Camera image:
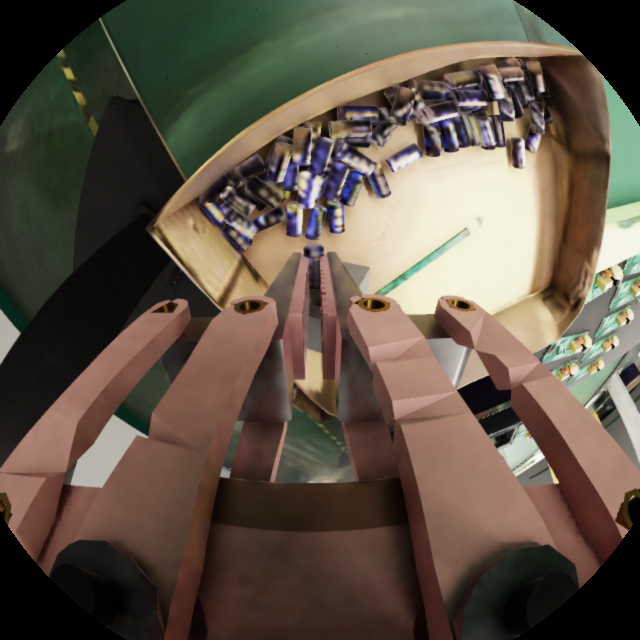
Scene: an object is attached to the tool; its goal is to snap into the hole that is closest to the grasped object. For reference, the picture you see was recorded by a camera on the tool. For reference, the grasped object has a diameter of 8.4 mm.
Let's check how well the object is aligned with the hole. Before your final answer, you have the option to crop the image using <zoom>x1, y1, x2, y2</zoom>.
<zoom>260, 220, 360, 320</zoom>
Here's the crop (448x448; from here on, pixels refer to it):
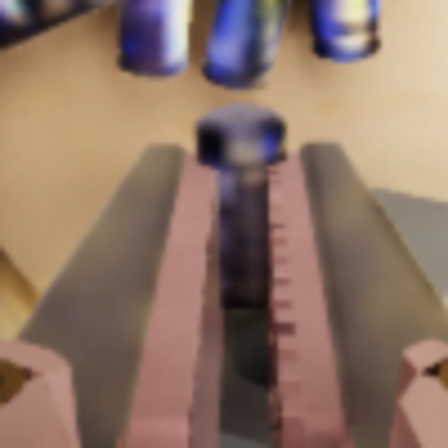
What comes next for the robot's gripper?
Swing the object's tail end 8.8 degrees towards the camera, pivoting on its leading end. Shift the object 4 mm right. Then guide it straight in.
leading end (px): (246,296)
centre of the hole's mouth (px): (290,352)
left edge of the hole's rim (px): (229,355)
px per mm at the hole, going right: 10.0
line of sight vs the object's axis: 63.5 degrees
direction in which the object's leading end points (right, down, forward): [0.02, 0.83, 0.56]
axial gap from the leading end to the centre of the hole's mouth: 7 mm
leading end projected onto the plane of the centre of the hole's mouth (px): (250,354)
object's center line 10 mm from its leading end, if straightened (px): (240,207)
